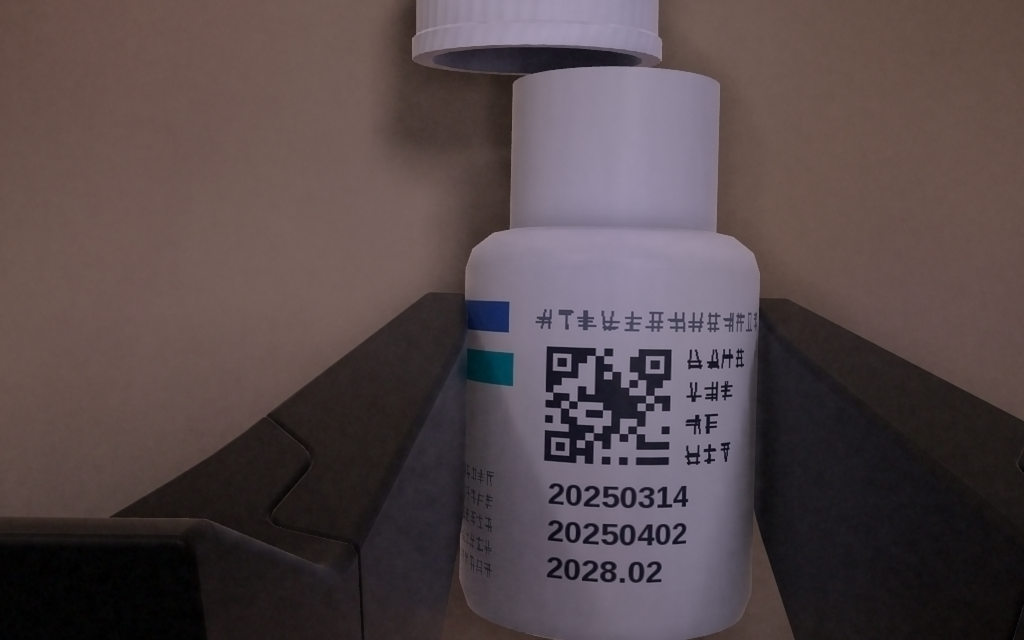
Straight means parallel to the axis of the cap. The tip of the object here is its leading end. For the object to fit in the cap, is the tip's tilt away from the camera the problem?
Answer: Yes

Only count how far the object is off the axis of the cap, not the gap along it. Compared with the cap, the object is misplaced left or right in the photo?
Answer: Right

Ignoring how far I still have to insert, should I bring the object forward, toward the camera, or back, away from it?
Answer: I should bring it back.

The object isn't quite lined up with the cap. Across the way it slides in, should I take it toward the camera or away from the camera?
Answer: away

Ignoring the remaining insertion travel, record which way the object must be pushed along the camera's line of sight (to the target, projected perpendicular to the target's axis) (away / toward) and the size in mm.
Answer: Away, 8.5 mm
